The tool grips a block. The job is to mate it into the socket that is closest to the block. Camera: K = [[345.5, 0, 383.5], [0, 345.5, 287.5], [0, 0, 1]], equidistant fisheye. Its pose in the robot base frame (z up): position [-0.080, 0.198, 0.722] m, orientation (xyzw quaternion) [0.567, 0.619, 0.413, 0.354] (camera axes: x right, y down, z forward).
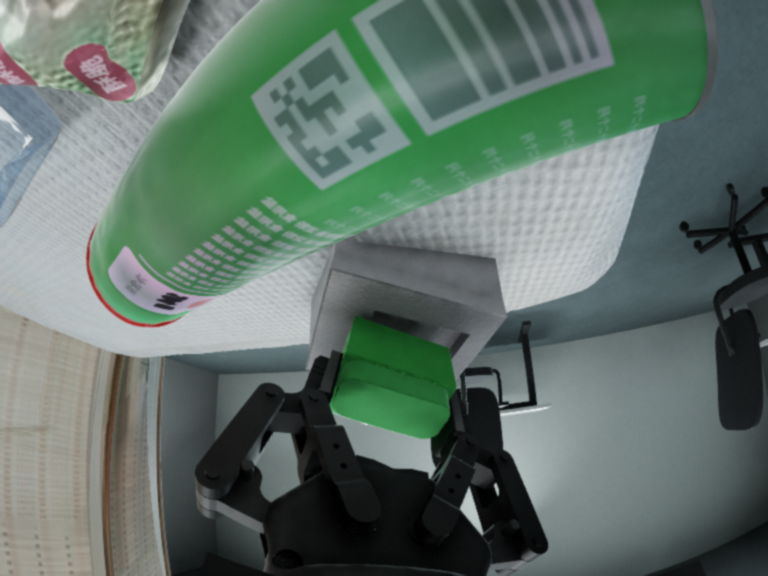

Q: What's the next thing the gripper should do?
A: Tilt the block's back end 18° further from the camera, pivoting on its leading end. Twist it 2° anticlockwise, as seen from its back end. Shift the block 13.1 mm to the right. Then push it straight in.
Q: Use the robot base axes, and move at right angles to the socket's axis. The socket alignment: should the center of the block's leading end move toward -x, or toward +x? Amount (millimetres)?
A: 2.1 mm -x
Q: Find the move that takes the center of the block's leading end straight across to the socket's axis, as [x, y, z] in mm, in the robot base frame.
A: [-2.1, 12.9, 0.9]
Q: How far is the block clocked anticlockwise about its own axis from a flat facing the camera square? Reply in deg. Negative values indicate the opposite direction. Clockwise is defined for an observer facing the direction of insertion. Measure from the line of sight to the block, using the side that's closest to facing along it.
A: -17
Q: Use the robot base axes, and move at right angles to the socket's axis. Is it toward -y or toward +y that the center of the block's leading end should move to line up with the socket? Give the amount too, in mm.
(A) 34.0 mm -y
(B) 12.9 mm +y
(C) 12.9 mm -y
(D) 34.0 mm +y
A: B
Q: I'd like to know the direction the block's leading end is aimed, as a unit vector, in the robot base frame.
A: [0.66, 0.15, -0.74]
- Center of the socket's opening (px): (407, 351)
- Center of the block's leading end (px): (386, 368)
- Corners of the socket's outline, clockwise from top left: (374, 310), (470, 334), (432, 383), (351, 365)
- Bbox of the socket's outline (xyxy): [351, 310, 470, 383]
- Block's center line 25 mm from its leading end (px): (384, 394)
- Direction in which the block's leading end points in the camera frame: [0.05, -0.40, 0.92]
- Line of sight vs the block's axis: 37°
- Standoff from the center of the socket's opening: 14.1 mm
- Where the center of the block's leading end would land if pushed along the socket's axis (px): (387, 351)
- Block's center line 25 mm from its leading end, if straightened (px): (384, 402)
